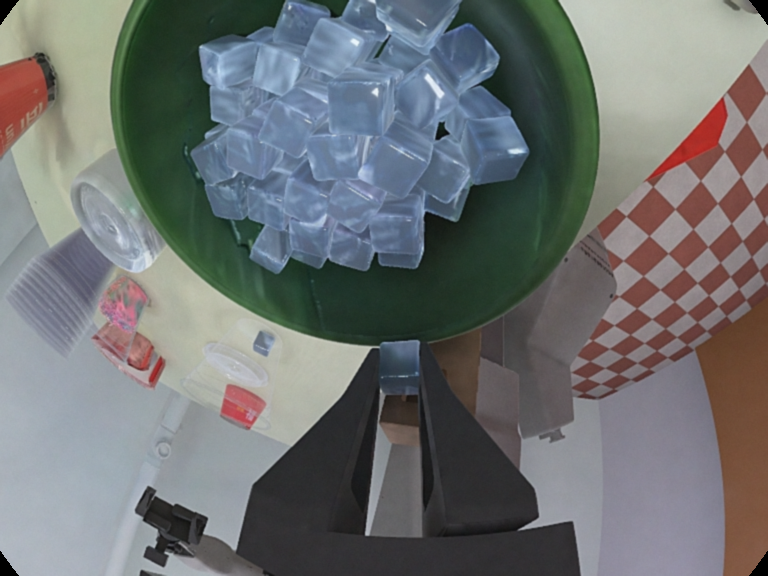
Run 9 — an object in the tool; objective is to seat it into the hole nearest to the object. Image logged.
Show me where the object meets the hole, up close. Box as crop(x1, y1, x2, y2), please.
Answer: crop(350, 300, 480, 430)
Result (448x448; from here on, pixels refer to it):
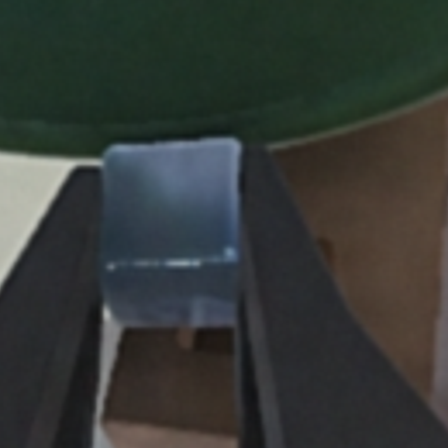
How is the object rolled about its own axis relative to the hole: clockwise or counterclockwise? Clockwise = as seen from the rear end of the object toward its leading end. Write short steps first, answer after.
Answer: Across its leading end, its midline runs from (118, 270) to (260, 264)
Matched to the hole, that would run from (120, 260) to (259, 274)
So it's rolled about 9° counterclockwise
Answer: counterclockwise
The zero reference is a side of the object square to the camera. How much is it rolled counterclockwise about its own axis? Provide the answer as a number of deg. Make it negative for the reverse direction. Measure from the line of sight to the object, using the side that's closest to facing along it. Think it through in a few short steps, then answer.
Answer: Across its leading end, its midline runs from (118, 270) to (260, 264)
Square to the camera, that would run from (120, 289) to (256, 245)
So it's rolled about 18° clockwise
Answer: -18
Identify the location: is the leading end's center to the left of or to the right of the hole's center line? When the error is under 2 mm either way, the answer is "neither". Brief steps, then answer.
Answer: Leading end at (188, 268), hole at (259, 293)
Gap along the axis ≈ 9.1 mm
Pushed straight in, it lands at (196, 298)
Its miss has a component of 62.2 px left
Scale that way ≈ 7.44 px/mm
Offset = 62.2 / 7.44 = 8.4 mm
Answer: left
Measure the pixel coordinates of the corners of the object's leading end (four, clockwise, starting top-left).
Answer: (123, 211), (260, 204), (260, 328), (113, 332)
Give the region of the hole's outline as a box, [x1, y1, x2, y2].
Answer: [174, 226, 339, 364]
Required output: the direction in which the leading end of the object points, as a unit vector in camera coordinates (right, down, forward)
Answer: [0.20, 0.67, 0.72]
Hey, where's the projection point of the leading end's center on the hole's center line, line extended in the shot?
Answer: (254, 262)
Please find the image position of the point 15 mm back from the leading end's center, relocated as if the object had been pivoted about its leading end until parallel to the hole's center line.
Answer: (173, 209)
